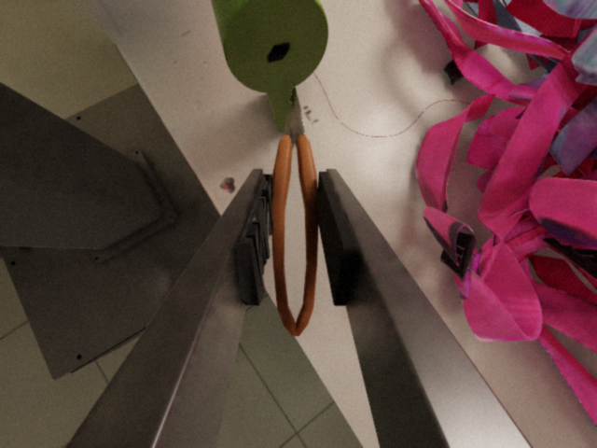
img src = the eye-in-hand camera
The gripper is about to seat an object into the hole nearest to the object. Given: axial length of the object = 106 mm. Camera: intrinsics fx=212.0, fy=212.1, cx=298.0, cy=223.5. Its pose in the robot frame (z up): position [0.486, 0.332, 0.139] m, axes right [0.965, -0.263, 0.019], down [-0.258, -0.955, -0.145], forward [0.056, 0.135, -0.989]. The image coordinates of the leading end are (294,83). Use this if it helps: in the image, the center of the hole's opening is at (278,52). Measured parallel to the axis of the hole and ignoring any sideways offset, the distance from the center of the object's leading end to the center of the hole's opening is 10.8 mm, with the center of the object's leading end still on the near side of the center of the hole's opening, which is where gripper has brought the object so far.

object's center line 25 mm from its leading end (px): (294,135)
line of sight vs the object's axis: 49°
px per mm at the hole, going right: 2.4
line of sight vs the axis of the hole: 44°
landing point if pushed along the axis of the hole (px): (288,63)

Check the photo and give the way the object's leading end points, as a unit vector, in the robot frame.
[0.25, 0.97, 0.01]

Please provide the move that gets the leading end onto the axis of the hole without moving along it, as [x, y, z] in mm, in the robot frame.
[-4.1, 0.0, 6.1]

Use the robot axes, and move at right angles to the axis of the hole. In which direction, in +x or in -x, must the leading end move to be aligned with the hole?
-x

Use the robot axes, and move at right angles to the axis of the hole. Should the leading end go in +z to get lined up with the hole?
yes

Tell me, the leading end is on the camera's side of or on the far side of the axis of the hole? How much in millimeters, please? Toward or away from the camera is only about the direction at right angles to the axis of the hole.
7 mm to the far side

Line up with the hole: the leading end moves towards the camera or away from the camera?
towards
